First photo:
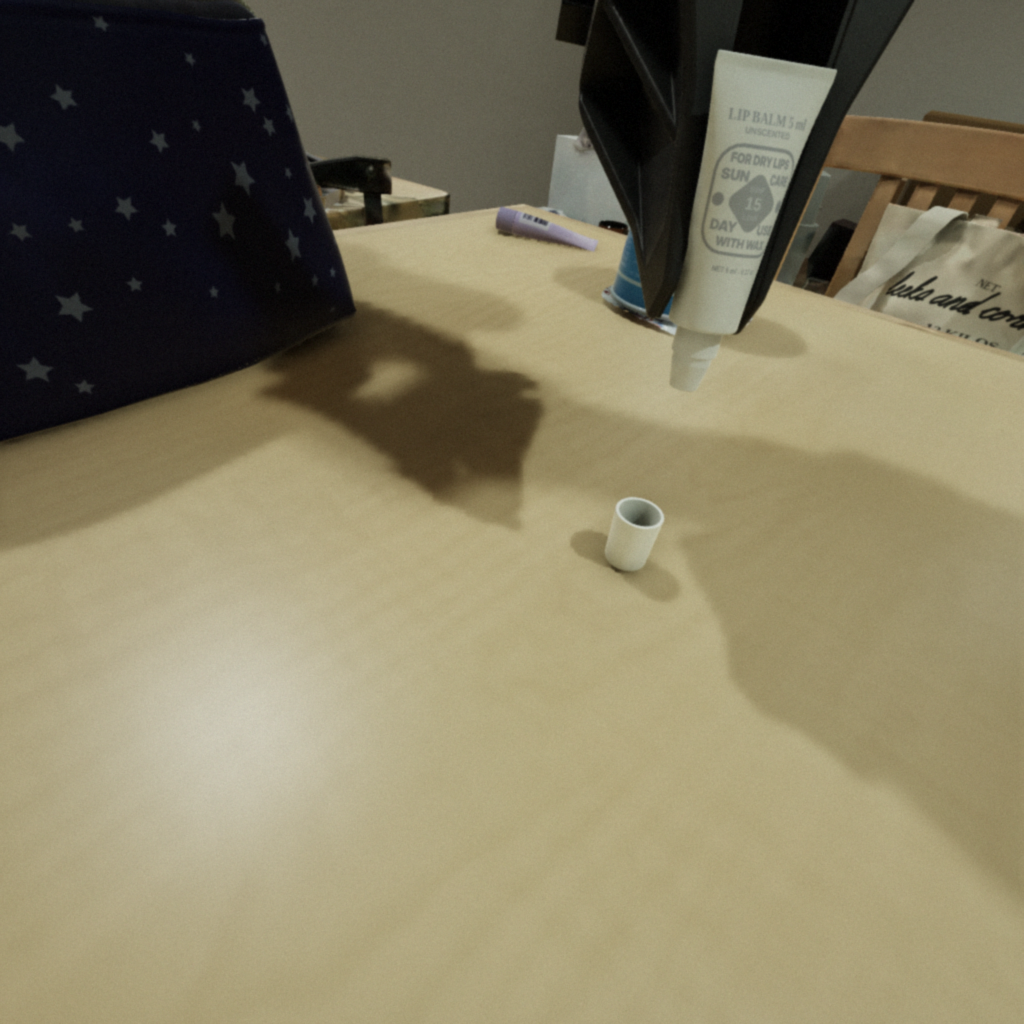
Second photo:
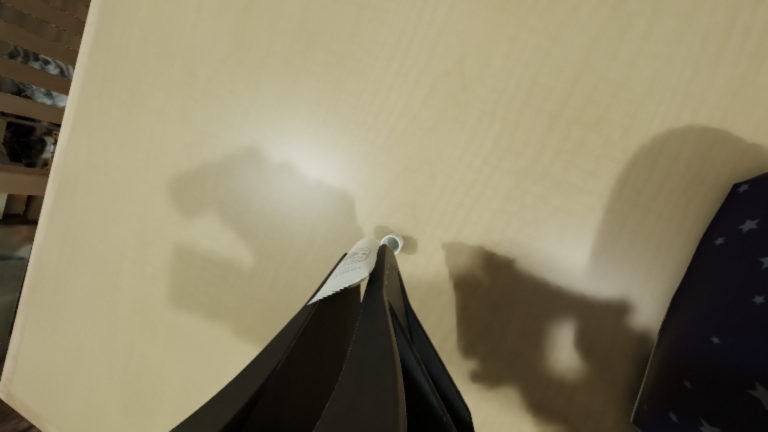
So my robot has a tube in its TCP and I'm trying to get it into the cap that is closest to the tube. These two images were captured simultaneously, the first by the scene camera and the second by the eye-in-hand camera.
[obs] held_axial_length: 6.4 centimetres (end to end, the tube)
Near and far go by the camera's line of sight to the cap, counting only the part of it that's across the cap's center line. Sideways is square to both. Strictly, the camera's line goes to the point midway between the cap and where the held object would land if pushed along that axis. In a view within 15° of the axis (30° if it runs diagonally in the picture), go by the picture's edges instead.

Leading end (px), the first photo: [682, 388]
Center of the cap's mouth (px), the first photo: [639, 512]
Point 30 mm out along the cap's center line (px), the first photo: [667, 428]
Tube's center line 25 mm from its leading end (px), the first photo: [714, 281]
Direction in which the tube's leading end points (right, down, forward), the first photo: [-0.12, 0.82, 0.55]
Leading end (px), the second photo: [375, 245]
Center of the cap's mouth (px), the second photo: [390, 245]
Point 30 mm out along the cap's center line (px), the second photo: [381, 252]
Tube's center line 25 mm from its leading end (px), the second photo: [364, 257]
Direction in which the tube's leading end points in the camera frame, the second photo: [0.19, -0.14, 0.97]
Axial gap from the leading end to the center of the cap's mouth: 45.5 mm
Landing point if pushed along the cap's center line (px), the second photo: [390, 235]
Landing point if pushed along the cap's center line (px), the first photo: [636, 526]

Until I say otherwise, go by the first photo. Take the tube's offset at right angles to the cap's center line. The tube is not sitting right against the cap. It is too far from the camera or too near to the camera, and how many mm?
Too near to the camera, by 7.0 mm.

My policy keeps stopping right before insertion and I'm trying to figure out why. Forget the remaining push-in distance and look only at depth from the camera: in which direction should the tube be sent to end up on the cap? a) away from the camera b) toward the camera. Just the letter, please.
a

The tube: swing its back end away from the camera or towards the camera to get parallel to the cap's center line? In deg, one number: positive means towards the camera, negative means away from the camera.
5.4

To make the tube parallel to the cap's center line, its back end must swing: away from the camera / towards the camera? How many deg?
5.4 deg towards

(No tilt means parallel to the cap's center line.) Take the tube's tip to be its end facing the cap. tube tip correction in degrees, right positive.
-1.6

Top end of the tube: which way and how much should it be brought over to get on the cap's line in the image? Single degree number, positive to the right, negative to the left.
1.6°

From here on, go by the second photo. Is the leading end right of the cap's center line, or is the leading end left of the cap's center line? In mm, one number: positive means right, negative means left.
0.0
